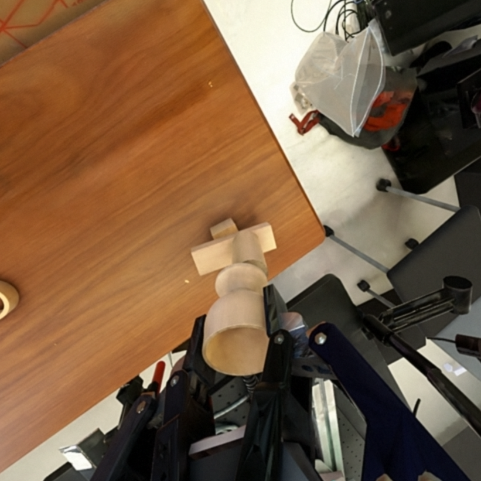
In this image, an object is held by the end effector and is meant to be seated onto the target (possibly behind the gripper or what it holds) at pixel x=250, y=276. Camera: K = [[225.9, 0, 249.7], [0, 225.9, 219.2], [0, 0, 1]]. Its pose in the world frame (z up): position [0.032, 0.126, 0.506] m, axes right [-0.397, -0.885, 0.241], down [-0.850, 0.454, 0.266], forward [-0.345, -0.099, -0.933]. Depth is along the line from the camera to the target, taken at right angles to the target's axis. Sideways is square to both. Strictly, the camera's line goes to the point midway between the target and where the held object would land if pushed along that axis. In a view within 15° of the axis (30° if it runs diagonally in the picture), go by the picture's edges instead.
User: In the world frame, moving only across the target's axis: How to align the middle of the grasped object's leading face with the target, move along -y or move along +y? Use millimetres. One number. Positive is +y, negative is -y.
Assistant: -8.6
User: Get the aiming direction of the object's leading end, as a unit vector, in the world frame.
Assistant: [0.09, -0.25, -0.96]
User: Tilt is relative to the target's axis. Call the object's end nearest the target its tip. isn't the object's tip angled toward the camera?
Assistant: yes
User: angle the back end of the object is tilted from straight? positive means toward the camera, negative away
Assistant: -6°
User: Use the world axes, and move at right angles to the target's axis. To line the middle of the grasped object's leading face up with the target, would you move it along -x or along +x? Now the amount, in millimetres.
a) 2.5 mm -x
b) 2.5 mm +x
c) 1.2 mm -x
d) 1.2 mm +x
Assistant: a
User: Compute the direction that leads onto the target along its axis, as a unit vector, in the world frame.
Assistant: [0.00, 0.00, -1.00]
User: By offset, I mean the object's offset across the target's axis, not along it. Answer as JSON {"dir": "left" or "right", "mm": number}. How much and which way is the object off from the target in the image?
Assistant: {"dir": "left", "mm": 8.8}
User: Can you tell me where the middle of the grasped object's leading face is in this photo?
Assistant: [241, 282]
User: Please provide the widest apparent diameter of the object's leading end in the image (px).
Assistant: 51 px
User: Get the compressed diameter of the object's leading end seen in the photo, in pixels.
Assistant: 39 px
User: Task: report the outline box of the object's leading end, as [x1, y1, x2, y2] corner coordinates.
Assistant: [215, 262, 266, 301]
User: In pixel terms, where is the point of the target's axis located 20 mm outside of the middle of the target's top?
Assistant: [257, 290]
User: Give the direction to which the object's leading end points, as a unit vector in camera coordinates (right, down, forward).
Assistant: [-0.05, -0.44, 0.89]
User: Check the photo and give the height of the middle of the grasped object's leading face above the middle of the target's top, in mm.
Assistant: 5.6 mm
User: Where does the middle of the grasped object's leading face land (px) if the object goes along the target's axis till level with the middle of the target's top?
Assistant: [240, 279]
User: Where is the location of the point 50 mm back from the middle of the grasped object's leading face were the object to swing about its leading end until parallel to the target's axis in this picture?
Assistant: [258, 327]
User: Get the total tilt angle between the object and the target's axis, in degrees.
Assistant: 15°
